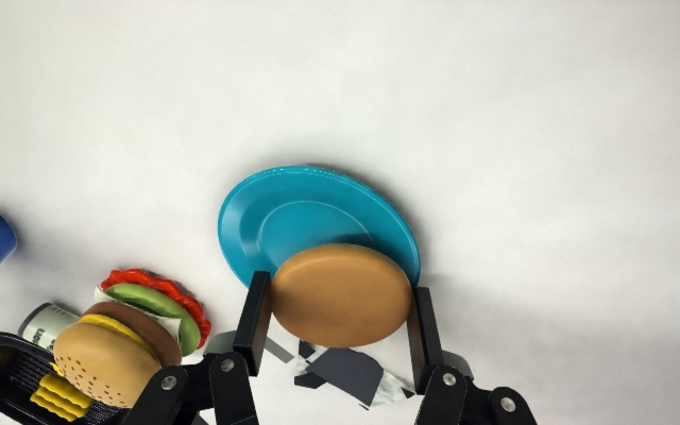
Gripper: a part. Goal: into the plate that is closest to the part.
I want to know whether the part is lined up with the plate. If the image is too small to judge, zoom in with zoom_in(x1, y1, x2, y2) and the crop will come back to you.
zoom_in(140, 45, 520, 425)
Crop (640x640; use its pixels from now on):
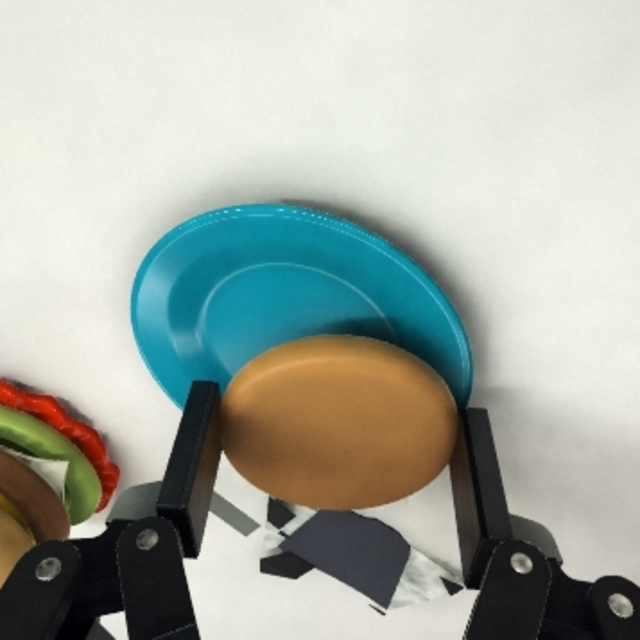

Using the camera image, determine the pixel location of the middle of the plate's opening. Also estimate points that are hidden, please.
(291, 362)

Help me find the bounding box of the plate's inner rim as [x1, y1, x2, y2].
[143, 225, 452, 465]

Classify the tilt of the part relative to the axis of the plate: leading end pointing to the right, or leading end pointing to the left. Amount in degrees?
Left, 11°

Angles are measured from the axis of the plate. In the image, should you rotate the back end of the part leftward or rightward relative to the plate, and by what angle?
Leftward, 11°

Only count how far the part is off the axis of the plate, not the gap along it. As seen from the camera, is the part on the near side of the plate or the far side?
far

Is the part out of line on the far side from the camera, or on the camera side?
On the far side from the camera, 6.8 mm.

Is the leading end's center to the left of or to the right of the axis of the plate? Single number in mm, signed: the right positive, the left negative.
17.7

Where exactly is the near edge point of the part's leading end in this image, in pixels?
(370, 334)

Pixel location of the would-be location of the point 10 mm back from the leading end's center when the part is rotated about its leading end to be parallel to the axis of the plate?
(329, 444)

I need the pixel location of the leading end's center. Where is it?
(338, 416)
